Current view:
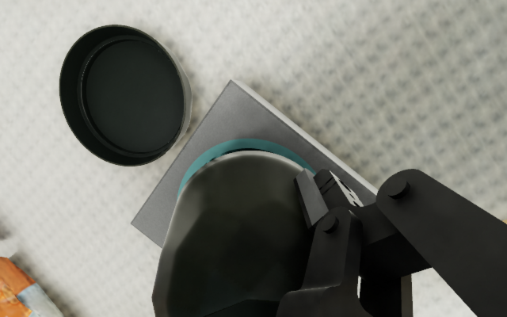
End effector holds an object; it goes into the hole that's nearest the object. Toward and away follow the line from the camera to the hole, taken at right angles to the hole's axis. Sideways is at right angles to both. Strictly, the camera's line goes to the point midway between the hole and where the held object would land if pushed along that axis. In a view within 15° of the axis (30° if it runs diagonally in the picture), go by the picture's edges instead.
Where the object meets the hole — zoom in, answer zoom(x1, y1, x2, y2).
zoom(140, 37, 420, 317)
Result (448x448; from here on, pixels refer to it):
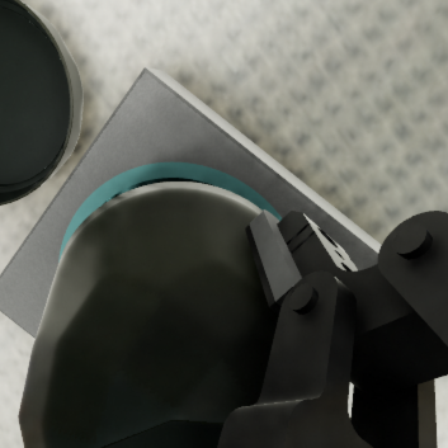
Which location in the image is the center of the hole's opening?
[176, 286]
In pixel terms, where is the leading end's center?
[177, 292]
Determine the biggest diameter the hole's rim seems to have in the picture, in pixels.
222
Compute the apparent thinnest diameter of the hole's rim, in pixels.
201
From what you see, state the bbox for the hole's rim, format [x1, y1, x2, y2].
[72, 178, 289, 384]
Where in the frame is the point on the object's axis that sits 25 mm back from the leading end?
[181, 349]
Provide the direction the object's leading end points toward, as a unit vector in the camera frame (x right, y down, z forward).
[-0.04, -0.41, 0.91]
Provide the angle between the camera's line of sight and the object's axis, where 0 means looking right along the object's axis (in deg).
37
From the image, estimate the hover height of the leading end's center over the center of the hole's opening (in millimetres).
13.9
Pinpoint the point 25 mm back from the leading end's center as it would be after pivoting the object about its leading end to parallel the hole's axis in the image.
[161, 333]
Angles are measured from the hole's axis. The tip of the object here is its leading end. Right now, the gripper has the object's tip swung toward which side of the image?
Left
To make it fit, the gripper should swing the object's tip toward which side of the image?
Right
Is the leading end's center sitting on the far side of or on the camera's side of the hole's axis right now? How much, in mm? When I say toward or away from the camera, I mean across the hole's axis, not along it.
5.3 mm to the camera's side
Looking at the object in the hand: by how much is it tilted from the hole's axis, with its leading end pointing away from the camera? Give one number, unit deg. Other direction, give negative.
-6
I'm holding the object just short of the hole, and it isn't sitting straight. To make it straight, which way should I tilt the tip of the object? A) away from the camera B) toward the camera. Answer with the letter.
A
